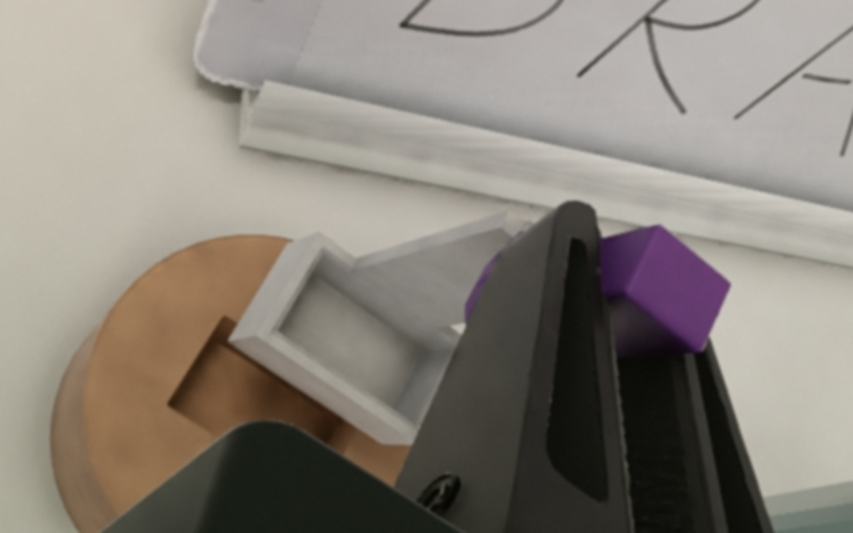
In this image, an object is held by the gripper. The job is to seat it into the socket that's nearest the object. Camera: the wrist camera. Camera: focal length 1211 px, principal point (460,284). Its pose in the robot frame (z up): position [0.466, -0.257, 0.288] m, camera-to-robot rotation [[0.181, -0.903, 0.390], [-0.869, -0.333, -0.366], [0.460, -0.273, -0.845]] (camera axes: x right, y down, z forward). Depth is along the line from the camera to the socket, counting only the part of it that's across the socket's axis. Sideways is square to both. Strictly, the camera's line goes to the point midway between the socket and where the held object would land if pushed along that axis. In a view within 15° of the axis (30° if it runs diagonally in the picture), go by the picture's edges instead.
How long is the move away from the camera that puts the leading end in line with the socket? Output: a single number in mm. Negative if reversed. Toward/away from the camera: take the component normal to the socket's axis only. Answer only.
-5.2

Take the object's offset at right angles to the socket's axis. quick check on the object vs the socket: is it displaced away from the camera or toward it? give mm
away from the camera, 5.2 mm

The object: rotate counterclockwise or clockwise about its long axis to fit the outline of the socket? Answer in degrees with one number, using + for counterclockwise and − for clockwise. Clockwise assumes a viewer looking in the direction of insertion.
-2

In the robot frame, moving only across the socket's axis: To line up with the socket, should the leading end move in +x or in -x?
-x

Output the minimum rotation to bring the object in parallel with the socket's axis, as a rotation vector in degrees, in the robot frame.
[-4, 9, 0]

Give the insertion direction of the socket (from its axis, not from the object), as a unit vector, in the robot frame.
[0.00, 0.00, -1.00]

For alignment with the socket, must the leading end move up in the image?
no

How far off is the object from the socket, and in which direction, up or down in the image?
4.2 mm up
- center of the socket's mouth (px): (271,407)
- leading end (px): (335,344)
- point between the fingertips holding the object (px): (605,271)
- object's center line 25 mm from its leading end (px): (391,335)
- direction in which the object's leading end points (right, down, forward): [-0.49, 0.11, 0.87]
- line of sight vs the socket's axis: 22°
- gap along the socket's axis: 32.4 mm
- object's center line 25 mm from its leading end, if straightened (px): (387,312)
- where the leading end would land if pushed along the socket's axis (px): (280,378)
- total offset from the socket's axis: 6.7 mm
